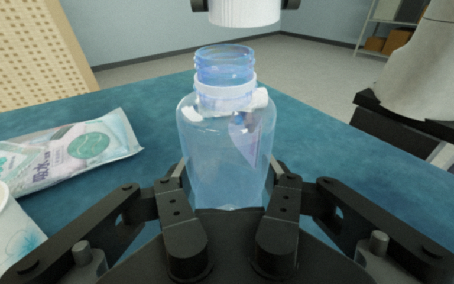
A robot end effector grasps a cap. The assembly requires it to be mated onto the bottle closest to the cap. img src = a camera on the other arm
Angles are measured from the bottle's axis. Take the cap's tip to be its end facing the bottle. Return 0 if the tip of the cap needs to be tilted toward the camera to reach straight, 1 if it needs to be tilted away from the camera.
0

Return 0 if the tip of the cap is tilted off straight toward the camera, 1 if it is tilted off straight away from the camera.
1

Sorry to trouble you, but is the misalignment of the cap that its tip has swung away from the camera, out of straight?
Yes

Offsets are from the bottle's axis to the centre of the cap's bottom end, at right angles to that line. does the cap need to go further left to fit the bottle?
yes

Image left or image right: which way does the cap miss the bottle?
Image right

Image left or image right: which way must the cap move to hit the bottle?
Image left

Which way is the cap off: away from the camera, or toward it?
away

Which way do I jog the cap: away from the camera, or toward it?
toward
